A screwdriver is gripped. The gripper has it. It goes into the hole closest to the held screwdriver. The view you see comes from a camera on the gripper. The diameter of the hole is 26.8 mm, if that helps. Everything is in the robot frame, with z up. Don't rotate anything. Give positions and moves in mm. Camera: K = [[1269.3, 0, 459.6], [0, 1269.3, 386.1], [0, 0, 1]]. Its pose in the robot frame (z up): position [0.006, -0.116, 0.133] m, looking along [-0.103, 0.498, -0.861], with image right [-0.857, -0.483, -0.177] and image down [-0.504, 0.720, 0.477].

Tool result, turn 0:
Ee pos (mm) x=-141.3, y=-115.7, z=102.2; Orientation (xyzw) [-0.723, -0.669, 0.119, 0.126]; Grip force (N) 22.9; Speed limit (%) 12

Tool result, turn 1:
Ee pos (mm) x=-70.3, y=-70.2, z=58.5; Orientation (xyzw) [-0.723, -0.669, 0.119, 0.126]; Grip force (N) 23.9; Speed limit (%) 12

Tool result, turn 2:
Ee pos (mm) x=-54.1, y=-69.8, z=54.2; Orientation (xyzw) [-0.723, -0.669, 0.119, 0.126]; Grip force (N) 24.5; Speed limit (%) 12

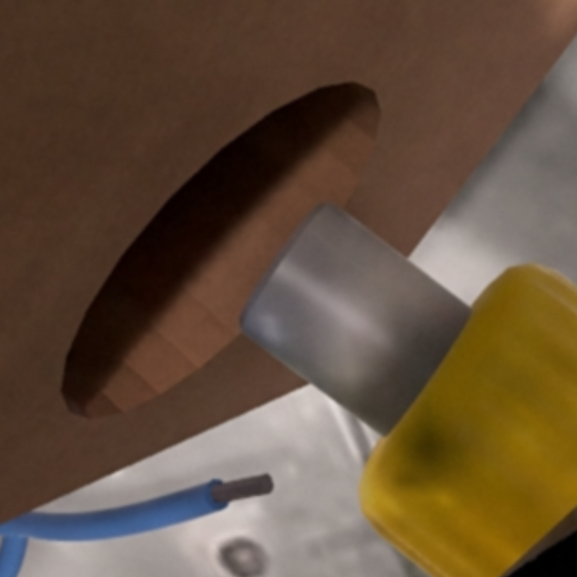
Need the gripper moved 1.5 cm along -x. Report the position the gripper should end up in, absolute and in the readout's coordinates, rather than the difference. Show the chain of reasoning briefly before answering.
Now at x=-54.1, y=-69.8, z=54.2
Move by x=-15.0, y=0.0, z=0.0
x: -54.1 - 15.0 = -69.1
y: -69.8 + 0.0 = -69.8
z: 54.2 + 0.0 = 54.2
=> x=-69.1, y=-69.8, z=54.2
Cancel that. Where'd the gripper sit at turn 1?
x=-70.3, y=-70.2, z=58.5
